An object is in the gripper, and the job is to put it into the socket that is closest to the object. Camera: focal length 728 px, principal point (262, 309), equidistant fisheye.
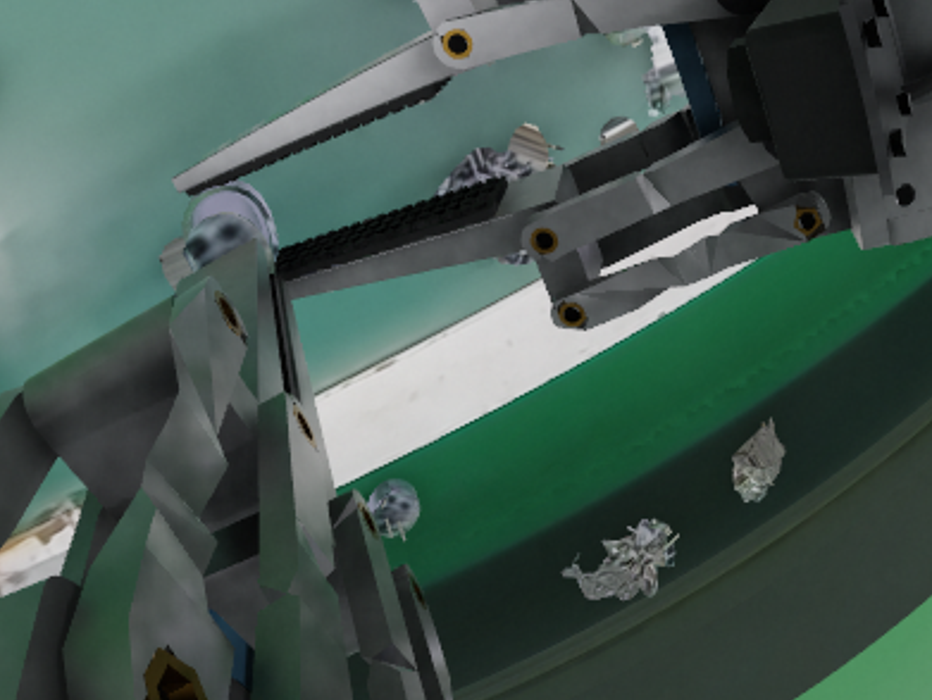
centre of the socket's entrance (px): (230, 237)
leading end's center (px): (230, 257)
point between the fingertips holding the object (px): (233, 291)
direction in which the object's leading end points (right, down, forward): [-0.03, -0.42, 0.91]

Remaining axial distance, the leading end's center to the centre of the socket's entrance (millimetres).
Can't tell exactly when looking along the axis: probably 2 to 22 mm. A side view would settle it.
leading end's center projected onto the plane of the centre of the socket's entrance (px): (230, 251)

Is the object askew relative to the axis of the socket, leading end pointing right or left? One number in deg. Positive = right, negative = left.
0

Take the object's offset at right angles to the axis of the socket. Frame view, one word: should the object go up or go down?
up

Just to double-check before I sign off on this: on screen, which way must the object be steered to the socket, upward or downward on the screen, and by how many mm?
Upward, 3.5 mm
